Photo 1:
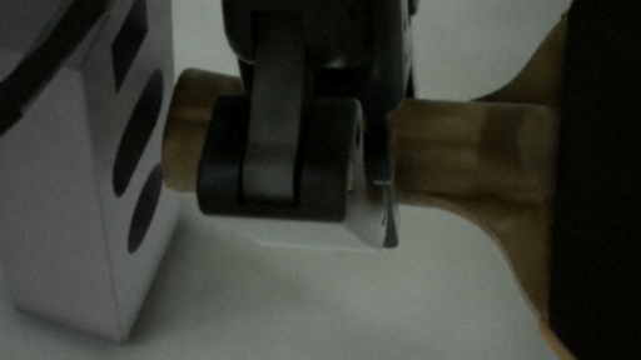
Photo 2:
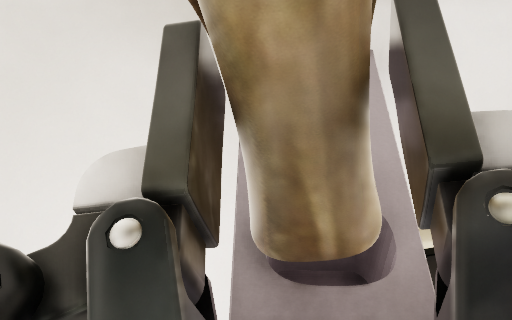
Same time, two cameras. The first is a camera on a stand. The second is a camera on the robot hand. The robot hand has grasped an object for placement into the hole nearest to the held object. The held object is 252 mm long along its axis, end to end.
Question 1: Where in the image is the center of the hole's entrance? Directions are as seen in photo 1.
(139, 132)
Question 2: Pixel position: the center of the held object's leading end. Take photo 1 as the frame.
(176, 130)
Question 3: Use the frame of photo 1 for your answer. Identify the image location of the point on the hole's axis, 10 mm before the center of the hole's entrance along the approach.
(174, 144)
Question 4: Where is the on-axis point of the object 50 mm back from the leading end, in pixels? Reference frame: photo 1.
(361, 147)
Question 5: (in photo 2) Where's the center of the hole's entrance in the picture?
(329, 240)
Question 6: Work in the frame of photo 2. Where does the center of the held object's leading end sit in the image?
(315, 218)
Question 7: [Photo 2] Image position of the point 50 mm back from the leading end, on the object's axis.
(296, 82)
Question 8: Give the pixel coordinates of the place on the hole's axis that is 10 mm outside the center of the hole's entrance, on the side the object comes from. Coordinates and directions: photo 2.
(332, 216)
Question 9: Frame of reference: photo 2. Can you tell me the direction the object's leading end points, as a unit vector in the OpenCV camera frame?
[0.15, 0.59, 0.79]
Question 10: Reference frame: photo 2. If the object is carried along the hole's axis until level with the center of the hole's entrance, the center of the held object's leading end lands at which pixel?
(312, 239)
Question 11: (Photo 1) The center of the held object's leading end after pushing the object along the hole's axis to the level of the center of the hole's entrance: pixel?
(145, 120)
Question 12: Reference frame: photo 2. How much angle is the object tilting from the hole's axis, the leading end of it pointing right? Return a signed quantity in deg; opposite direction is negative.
7
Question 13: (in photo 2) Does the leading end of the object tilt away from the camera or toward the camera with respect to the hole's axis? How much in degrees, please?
Away, 11 deg
